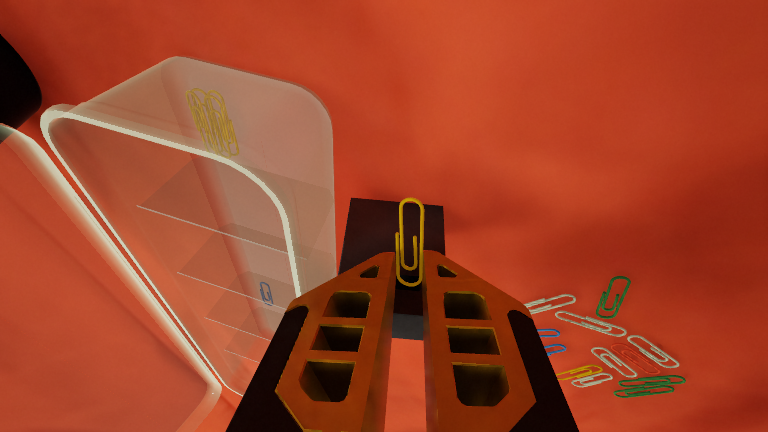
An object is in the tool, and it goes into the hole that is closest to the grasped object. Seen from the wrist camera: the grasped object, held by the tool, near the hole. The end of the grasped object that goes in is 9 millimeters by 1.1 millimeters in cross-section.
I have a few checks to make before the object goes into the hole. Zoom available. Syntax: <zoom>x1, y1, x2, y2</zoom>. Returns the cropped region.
<zoom>320, 200, 500, 380</zoom>
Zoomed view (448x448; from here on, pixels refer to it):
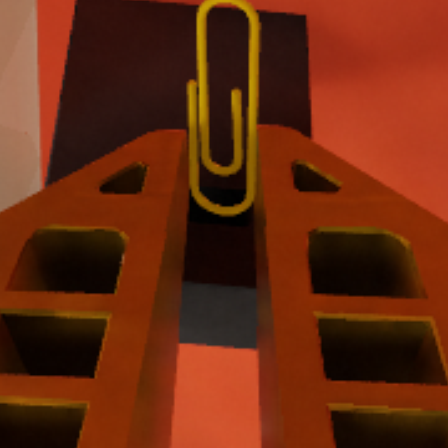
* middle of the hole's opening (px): [206, 204]
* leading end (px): [222, 213]
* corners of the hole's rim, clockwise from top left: [160, 182], [253, 190], [253, 227], [157, 219]
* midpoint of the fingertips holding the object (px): [224, 156]
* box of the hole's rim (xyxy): [157, 182, 253, 227]
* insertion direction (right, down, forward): [-0.06, 0.65, 0.75]
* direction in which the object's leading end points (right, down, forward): [0.04, 0.84, 0.54]
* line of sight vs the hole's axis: 31.8°
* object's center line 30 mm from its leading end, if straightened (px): [251, 77]
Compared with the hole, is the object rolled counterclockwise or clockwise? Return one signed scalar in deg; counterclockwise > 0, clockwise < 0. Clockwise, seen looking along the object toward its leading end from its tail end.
-11.2
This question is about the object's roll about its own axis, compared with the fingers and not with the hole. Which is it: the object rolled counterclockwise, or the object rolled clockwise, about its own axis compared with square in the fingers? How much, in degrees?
clockwise, 10.1°
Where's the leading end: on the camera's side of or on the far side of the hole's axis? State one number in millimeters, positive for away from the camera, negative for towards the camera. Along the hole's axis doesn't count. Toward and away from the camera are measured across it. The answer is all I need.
-8
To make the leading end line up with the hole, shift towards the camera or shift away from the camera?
away
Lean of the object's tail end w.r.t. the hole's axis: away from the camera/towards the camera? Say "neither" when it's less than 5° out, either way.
away
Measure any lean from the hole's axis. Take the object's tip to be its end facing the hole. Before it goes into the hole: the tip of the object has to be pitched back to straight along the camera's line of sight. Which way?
Away from the lens
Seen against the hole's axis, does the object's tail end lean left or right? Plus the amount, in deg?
left, 9.2°
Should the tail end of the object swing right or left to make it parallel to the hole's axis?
right
